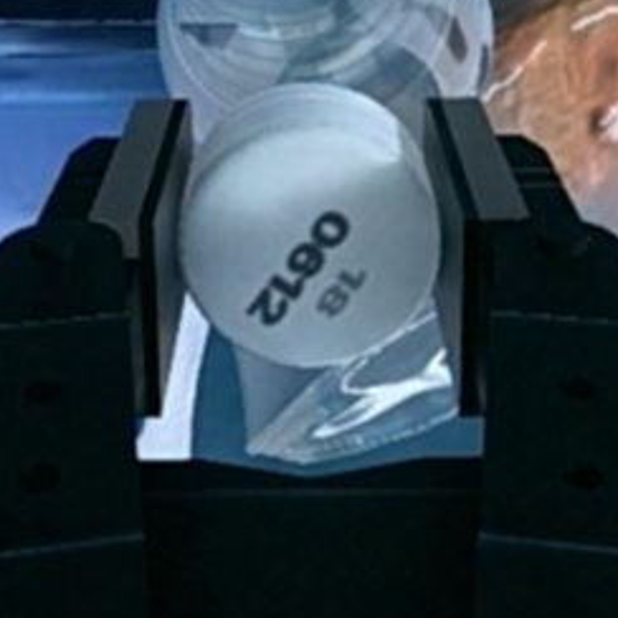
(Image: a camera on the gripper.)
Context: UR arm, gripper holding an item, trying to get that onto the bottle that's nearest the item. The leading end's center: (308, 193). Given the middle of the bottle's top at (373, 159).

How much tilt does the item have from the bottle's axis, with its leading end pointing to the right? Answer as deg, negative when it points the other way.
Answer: 5

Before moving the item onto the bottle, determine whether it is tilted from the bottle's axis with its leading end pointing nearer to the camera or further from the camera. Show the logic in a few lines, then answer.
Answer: If it were straight, the item would be seen about 30° from end-on
It's seen about 24° from end-on
Its tail end leans 30 - 24 = 6° nearer to the camera, so its leading end points further from the camera
Final answer: Further

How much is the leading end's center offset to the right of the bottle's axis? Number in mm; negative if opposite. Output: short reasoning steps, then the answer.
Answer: Leading end at (308, 193), bottle at (373, 159)
Gap along the axis ≈ 12.0 mm
Pushed straight on, it lands at (296, 150)
Its miss has a component of 70.2 px to the left
Scale that way ≈ 7.29 px/mm
Offset = 70.2 / 7.29 = 9.6 mm
Final answer: -9.6

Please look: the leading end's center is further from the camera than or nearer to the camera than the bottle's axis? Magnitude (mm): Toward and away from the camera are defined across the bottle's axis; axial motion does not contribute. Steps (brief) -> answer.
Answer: Leading end at (308, 193), bottle at (373, 159)
Gap along the axis ≈ 12.0 mm
Pushed straight on, it lands at (296, 150)
Its miss has a component of 33.2 px nearer to the camera
Scale that way ≈ 6.47 px/mm
Offset = 33.2 / 6.47 = 5.1 mm
Final answer: Nearer, 5.1 mm
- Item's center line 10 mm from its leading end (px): (308, 228)
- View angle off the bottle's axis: 30 degrees
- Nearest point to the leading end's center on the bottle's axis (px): (390, 203)
